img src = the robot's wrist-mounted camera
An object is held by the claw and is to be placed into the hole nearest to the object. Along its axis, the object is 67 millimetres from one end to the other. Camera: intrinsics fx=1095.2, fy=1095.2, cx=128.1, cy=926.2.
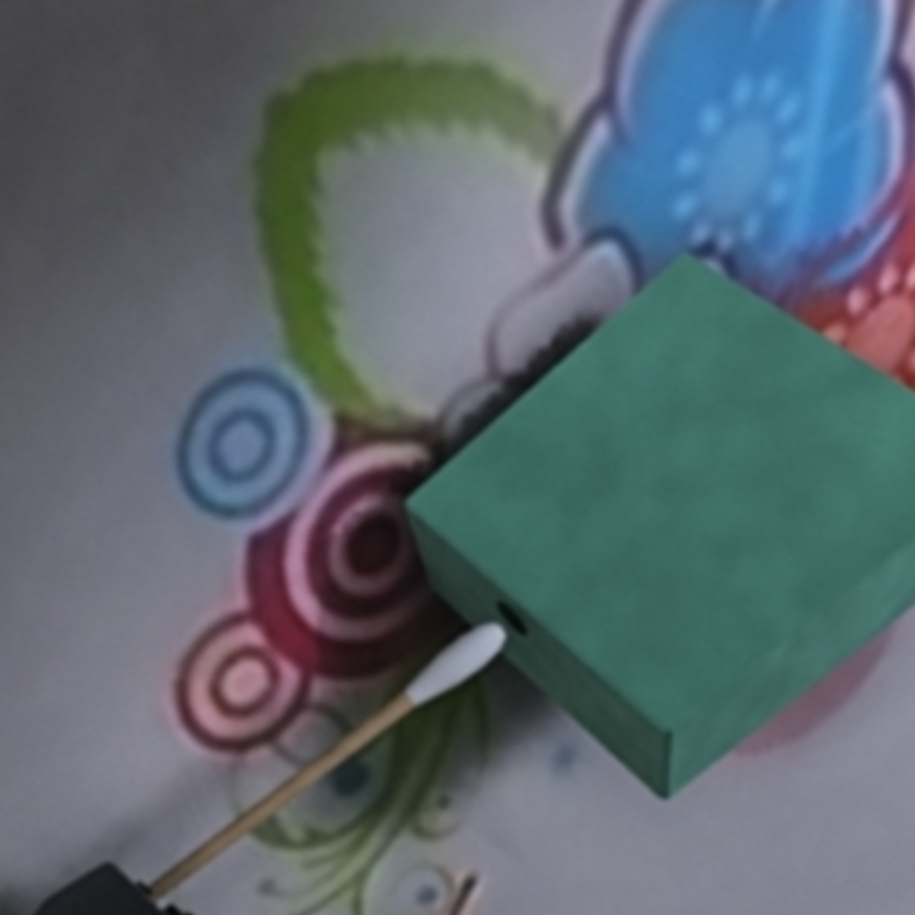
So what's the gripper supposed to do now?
Tilt the object's tail end 3.5° down in the image and 4.2° towards the camera, pivoting on its leading end. Shift the object 5.6 mm away from the camera. Then push it straight in.
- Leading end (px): x=502, y=628
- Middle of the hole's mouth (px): x=511, y=617
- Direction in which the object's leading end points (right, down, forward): [0.78, -0.58, -0.24]
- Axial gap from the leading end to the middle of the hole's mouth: 2.8 mm
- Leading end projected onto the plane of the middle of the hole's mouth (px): x=523, y=610
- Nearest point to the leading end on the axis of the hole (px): x=491, y=635
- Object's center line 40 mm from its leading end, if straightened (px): x=220, y=867
